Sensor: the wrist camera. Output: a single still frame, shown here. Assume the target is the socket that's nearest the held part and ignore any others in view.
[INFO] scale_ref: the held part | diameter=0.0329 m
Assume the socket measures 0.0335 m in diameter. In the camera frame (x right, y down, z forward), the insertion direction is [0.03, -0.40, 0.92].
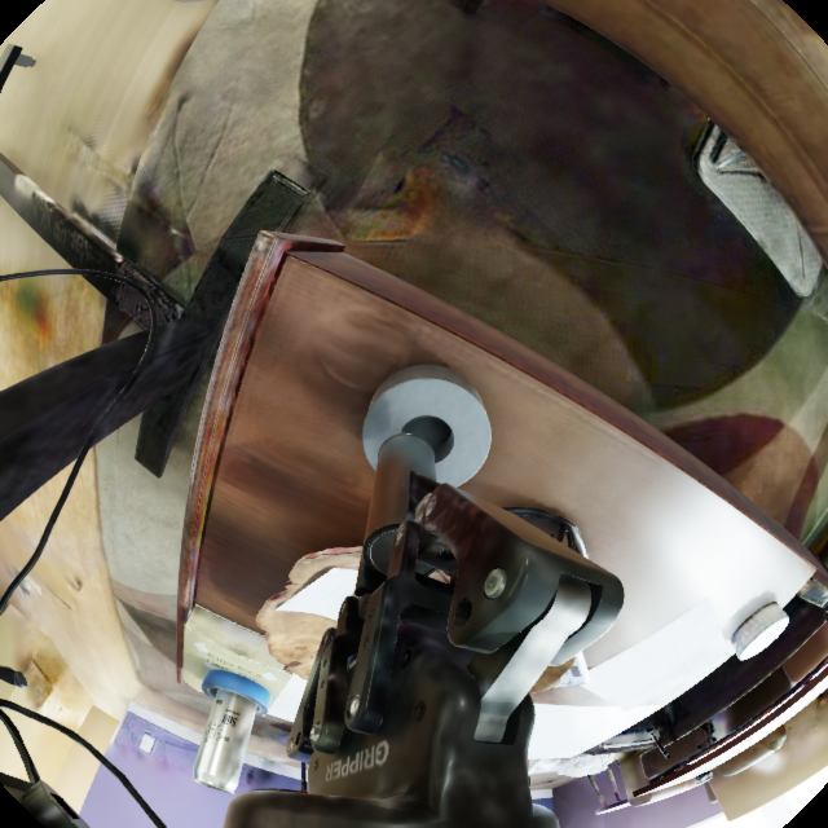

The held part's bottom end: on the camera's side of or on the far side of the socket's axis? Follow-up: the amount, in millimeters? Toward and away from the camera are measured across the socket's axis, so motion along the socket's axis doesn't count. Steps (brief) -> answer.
Leading end at (406, 458), socket at (426, 440)
Gap along the axis ≈ 16.6 mm
Pushed straight in, it lands at (407, 444)
Its miss has a component of 4.8 px away from the camera
Scale that way ≈ 1.46 px/mm
Offset = 4.8 / 1.46 = 3.3 mm
So: far side, 3.3 mm
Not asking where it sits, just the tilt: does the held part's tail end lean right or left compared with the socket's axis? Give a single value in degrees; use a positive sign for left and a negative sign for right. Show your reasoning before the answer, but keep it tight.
Leading end at (406, 458)
20 mm back along its center line: (405, 476)
If it were straight, that would be at (404, 477)
The difference has a component of 1.1 px right
At about 1.9 px/mm, that's 1.1 / 1.9 = 0.6 mm
Its tail end leans asin(0.6 / 20) = 2° that way, so its leading end points left
So: -2
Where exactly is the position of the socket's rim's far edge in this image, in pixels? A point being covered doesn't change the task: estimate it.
(425, 464)
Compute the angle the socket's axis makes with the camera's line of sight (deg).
27 deg
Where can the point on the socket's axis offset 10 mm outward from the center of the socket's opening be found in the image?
(426, 448)
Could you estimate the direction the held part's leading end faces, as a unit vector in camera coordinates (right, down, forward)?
[0.00, -0.38, 0.93]
